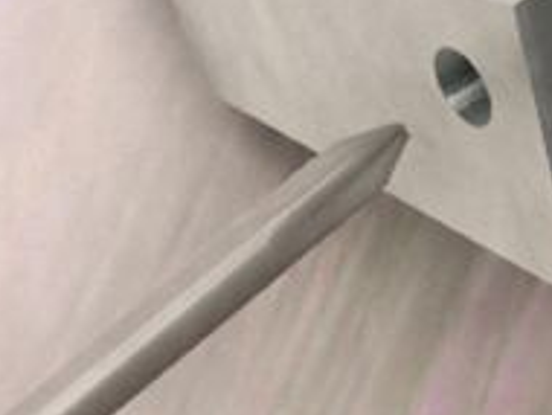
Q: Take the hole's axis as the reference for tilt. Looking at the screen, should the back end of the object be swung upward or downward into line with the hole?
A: upward

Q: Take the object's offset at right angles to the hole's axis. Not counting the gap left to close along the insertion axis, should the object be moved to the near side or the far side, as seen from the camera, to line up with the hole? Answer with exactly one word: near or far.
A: near

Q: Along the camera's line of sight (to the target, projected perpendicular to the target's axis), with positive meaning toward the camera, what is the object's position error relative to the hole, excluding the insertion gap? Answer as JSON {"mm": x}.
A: {"mm": -5}

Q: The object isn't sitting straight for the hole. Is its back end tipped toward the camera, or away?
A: Toward

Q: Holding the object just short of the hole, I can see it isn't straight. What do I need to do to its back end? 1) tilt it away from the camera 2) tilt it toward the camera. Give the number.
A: 1

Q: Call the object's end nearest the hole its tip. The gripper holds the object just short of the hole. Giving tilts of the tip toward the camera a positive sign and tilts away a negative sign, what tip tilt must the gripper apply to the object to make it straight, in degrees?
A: +8°
